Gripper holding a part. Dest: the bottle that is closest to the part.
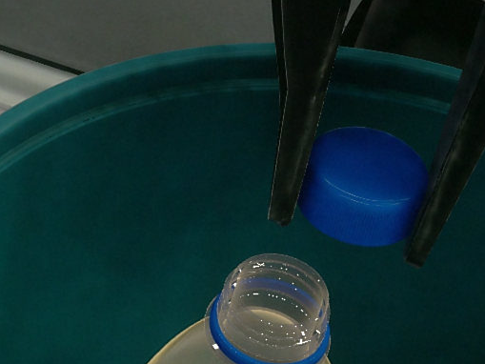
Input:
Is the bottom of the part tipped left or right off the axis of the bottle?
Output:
right

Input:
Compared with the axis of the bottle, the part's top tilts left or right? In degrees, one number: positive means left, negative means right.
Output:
1.5

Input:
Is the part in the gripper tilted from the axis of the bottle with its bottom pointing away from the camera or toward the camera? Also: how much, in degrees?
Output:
toward, 3.9°

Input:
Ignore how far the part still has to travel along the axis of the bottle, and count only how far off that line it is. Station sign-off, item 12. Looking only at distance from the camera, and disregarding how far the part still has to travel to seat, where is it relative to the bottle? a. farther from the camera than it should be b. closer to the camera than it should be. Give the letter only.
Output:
a

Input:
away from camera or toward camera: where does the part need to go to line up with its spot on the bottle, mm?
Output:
toward camera, 8.8 mm

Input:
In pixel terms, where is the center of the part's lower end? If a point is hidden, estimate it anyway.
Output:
(357, 203)

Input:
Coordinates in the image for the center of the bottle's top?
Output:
(280, 290)

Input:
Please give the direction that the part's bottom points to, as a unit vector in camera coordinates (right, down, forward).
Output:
[-0.16, 0.74, 0.65]

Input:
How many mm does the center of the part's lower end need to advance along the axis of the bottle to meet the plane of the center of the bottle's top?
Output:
27.8 mm

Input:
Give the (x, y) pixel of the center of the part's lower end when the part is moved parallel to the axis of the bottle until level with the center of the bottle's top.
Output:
(331, 279)

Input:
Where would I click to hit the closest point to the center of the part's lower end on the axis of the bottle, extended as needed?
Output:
(304, 213)
